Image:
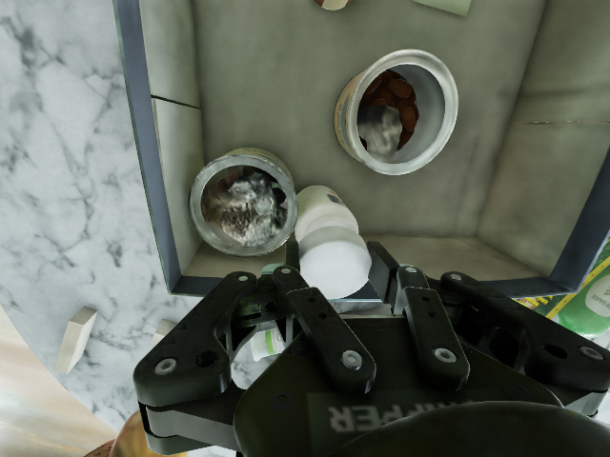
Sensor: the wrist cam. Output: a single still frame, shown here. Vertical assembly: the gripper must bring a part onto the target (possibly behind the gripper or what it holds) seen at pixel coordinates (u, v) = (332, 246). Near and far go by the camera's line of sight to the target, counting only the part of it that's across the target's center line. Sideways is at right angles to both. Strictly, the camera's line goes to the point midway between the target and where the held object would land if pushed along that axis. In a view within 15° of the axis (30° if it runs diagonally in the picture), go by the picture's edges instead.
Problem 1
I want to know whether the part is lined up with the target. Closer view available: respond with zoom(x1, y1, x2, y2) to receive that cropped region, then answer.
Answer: zoom(270, 170, 420, 320)
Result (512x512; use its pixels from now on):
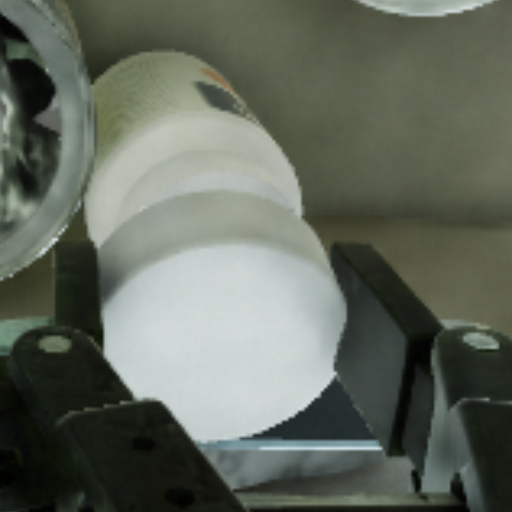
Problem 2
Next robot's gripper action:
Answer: Swing the part's tail end 6° right and 10° closer to the camera, pivoting on its leading end. Move the part 4 mm right and 7 mm farther from the camera. Then guide it straight on.
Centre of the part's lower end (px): (205, 294)
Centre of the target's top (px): (213, 260)
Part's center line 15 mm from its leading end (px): (217, 348)
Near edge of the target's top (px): (179, 178)
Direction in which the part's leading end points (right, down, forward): [-0.06, -0.54, 0.84]
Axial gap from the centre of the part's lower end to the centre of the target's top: 25 mm
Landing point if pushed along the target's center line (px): (184, 241)
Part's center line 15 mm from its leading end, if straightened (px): (221, 334)
